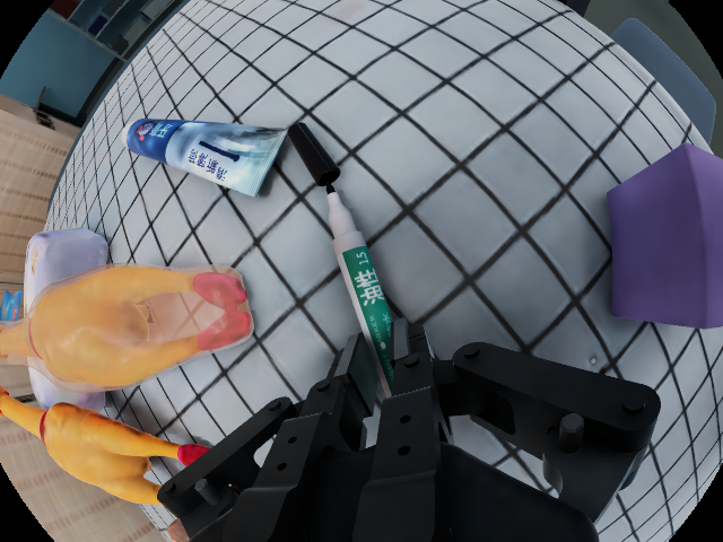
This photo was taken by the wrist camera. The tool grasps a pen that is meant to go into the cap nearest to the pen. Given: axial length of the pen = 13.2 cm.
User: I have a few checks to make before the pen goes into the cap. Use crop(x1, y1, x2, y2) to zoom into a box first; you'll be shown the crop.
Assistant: crop(260, 140, 380, 260)
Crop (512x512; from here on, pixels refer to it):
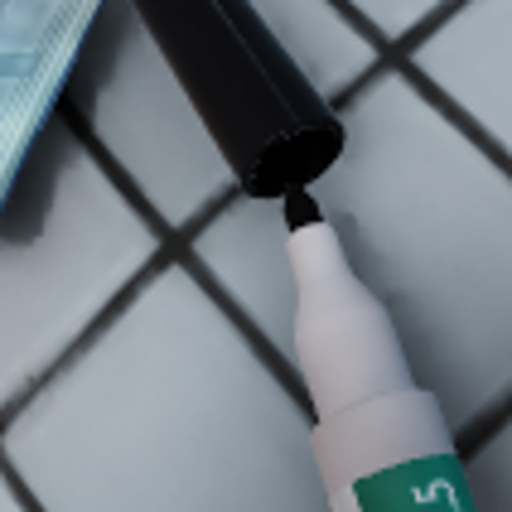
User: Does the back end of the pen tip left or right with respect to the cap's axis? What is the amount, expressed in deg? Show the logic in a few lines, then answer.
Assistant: Leading end at [292, 186]
30 mm back along its center line: [368, 405]
If it were straight, that would be at [418, 380]
The difference has a component of 56.0 px left
At about 8.75 px/mm, that's 56.0 / 8.75 = 6.4 mm
Its back end leans asin(6.4 / 30) = 12° that way, so its leading end points right
Answer: 12° left
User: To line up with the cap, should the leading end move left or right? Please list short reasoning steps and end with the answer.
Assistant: Leading end at [292, 186], cap at [295, 161]
Gap along the axis ≈ 4.0 mm
Pushed straight in, it lands at [277, 163]
Its miss has a component of 16.1 px left
Scale that way ≈ 8.05 px/mm
Offset = 16.1 / 8.05 = 2.0 mm
Answer: right
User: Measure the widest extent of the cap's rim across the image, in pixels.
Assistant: 94
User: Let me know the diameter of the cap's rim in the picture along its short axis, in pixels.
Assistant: 46
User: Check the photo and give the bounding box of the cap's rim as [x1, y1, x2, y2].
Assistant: [253, 128, 337, 193]
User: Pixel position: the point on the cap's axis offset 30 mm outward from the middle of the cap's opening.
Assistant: [418, 348]
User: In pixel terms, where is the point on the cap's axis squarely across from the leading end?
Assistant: [310, 184]
